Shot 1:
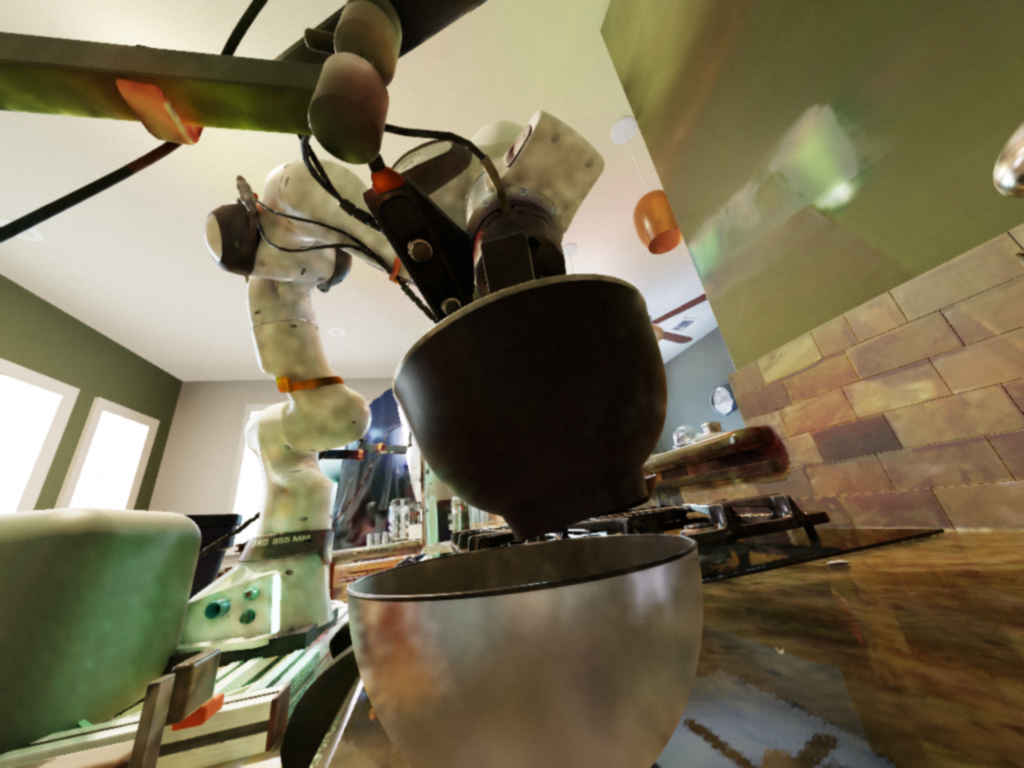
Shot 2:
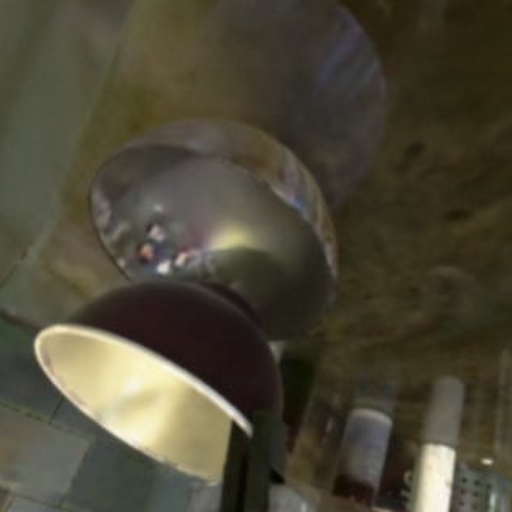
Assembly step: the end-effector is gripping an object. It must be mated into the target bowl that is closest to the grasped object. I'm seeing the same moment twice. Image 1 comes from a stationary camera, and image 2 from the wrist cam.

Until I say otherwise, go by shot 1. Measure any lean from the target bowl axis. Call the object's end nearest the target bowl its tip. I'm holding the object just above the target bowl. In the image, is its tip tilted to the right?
Yes

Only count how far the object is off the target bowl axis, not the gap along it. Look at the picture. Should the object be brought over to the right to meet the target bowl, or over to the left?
left

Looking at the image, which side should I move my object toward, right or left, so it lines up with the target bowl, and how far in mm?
Left, 24 mm

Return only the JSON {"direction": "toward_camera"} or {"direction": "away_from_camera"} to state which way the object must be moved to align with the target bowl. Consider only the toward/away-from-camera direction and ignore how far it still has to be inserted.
{"direction": "away_from_camera"}

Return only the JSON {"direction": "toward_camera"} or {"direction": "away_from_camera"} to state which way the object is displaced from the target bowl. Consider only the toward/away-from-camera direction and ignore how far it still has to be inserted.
{"direction": "toward_camera"}

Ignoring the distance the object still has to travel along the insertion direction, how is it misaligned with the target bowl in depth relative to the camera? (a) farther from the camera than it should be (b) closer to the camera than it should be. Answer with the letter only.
b
